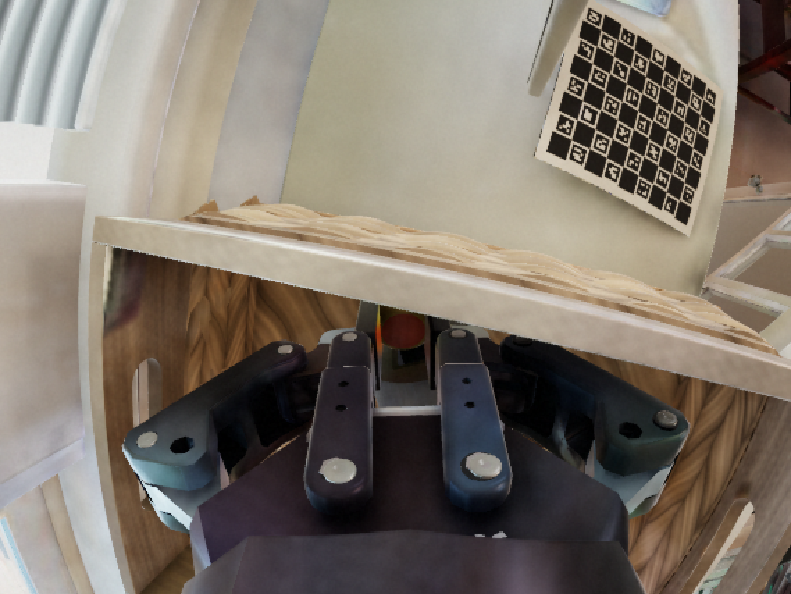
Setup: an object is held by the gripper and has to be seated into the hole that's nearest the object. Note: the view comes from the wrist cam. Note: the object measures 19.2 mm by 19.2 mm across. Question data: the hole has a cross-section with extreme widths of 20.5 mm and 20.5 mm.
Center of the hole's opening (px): (421, 347)
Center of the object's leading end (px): (403, 335)
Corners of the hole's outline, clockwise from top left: (397, 341), (443, 330), (448, 354), (397, 366)
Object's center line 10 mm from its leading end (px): (402, 315)
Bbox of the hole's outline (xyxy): [397, 330, 448, 366]
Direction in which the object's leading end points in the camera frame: [0.03, 0.79, 0.62]
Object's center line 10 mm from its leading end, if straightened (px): (396, 313)
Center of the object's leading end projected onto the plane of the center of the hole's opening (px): (408, 352)

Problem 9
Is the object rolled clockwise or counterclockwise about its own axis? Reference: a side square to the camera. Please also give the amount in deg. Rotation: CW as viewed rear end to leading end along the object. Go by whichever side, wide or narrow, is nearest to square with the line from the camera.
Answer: Counterclockwise, 1°

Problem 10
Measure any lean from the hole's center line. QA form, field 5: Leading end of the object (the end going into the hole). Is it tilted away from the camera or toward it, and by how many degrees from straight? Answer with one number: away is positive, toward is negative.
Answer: 14°

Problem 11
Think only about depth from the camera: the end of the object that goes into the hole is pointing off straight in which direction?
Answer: Away from the camera

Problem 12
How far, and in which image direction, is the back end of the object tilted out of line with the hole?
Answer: 11° to the right

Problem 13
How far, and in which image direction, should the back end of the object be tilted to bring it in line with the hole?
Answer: 11° to the left

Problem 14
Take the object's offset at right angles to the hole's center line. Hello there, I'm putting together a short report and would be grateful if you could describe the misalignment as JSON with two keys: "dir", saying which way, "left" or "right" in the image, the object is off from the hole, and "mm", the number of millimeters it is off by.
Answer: {"dir": "left", "mm": 5.9}
